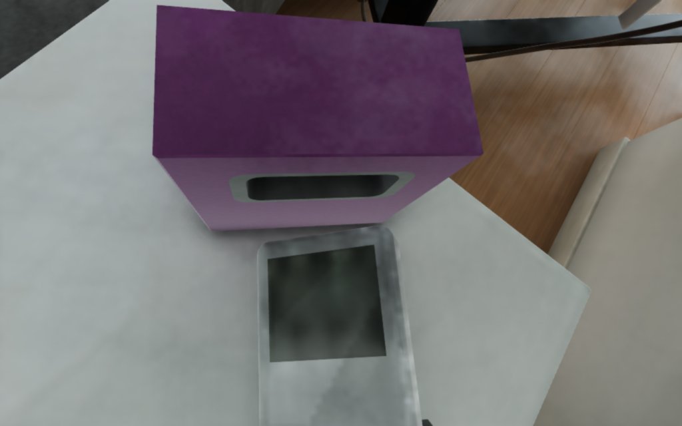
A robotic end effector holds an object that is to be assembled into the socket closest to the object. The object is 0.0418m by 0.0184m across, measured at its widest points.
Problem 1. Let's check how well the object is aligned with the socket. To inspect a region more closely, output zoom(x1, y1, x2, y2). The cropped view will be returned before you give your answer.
zoom(150, 76, 500, 426)
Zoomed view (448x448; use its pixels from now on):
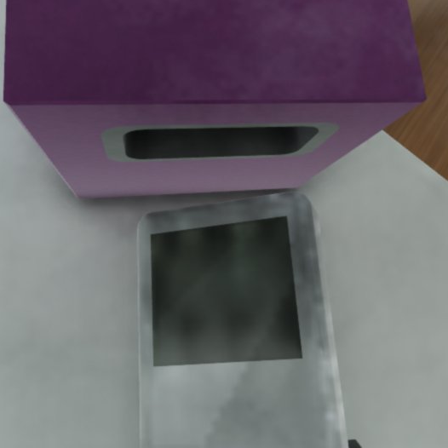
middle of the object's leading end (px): (227, 206)
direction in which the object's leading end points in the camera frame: [-0.08, -0.95, 0.29]
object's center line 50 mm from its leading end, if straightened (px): (246, 434)
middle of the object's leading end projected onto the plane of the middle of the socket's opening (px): (221, 141)
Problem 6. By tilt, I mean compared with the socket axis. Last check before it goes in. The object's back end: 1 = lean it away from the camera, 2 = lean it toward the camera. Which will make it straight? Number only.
1
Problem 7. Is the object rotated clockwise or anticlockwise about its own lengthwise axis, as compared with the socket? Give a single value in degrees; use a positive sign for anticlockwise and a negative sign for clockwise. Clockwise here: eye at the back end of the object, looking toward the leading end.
28.0
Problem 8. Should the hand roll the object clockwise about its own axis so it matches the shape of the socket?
yes
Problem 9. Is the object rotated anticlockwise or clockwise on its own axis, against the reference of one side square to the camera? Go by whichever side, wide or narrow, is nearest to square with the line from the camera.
anticlockwise
